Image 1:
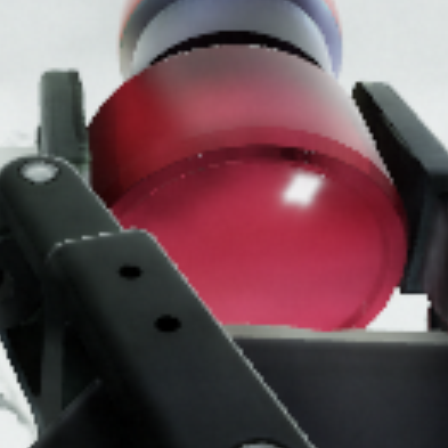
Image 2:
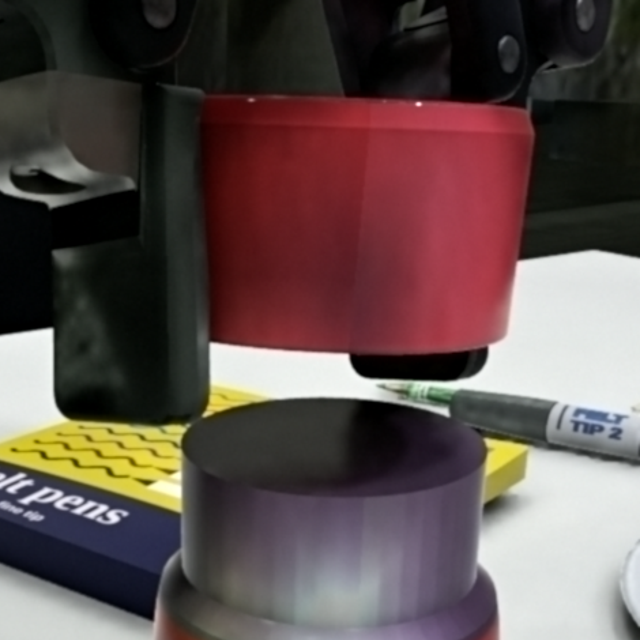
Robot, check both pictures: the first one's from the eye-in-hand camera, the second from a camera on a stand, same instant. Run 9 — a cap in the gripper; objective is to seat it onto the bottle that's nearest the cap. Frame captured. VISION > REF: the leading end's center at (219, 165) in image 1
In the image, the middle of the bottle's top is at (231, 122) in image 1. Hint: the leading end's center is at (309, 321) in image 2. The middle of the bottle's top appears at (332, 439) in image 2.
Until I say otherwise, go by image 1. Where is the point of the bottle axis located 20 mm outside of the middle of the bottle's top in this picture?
(236, 187)

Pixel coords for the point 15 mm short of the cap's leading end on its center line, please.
(230, 220)

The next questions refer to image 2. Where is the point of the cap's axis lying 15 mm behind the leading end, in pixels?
(319, 204)

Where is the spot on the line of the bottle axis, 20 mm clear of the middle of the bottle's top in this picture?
(339, 295)

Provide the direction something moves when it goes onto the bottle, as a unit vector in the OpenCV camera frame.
[0.02, 0.93, 0.38]

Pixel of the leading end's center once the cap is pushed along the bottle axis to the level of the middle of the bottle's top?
(305, 441)

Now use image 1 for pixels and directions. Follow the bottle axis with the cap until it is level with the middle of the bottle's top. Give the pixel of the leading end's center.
(216, 112)

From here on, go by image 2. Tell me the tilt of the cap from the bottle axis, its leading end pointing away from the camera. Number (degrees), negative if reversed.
-5

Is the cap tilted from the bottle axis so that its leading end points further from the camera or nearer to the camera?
nearer

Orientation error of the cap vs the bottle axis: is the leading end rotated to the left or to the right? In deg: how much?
left, 2°

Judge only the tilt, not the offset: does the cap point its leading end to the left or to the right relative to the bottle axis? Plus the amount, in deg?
left, 2°

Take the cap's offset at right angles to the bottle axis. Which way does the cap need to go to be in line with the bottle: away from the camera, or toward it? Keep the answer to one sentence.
It needs to go away from the camera.

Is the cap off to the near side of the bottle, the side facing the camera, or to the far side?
near
